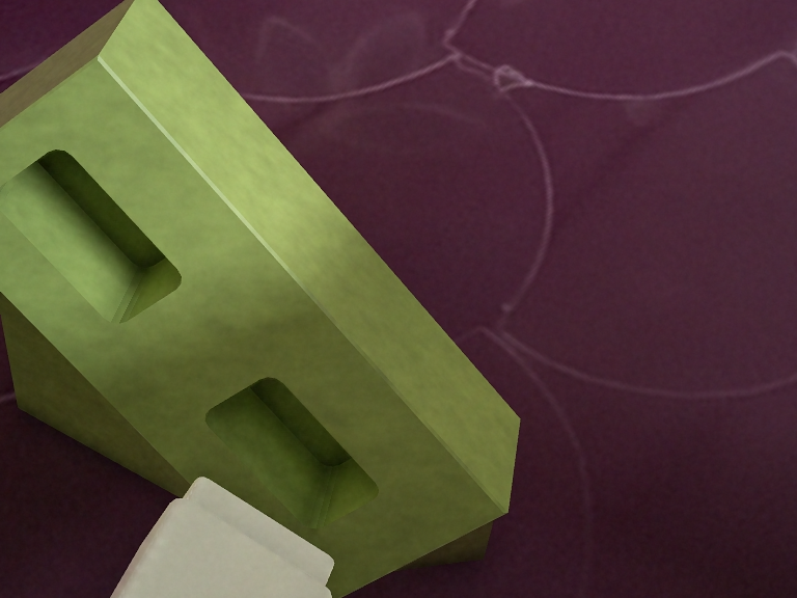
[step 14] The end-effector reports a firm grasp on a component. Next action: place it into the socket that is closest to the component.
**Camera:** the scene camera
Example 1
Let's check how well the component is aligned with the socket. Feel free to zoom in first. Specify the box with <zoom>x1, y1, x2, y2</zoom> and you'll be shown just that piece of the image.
<zoom>0, 158, 440, 598</zoom>
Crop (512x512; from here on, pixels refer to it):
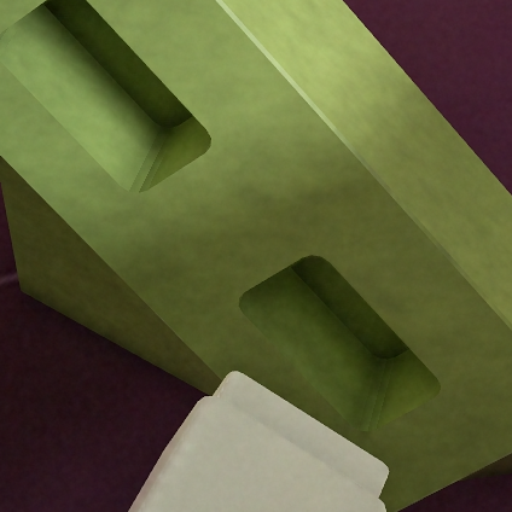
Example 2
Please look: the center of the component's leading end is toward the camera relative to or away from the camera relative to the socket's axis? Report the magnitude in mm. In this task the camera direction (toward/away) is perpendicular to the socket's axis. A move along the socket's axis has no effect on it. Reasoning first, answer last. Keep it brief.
Leading end at (292,446), socket at (340,345)
Gap along the axis ≈ 32.2 mm
Pushed straight in, it lands at (327,336)
Its miss has a component of 5.0 px toward the camera
Scale that way ≈ 4.04 px/mm
Offset = 5.0 / 4.04 = 1.2 mm
=> toward, 1.2 mm
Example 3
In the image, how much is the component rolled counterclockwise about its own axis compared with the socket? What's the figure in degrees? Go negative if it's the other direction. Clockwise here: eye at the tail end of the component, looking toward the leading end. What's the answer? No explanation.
21
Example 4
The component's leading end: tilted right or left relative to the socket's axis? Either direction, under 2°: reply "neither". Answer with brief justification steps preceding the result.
Leading end at (292,446)
10 mm back along its center line: (275,480)
If it were straight, that would be at (280,483)
The difference has a component of 5.9 px left
At about 5.74 px/mm, that's 5.9 / 5.74 = 1.0 mm
Its tail end leans asin(1.0 / 10) = 6° that way, so its leading end points right
=> right
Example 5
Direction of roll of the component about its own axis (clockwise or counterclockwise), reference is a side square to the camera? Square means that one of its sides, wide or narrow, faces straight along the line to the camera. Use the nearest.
clockwise
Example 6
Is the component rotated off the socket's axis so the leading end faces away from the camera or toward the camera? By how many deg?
away, 2°
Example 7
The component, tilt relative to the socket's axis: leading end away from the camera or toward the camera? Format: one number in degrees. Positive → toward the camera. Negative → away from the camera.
-2
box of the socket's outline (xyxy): [230, 249, 448, 436]
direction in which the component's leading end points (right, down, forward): [0.23, -0.48, 0.85]
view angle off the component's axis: 41°
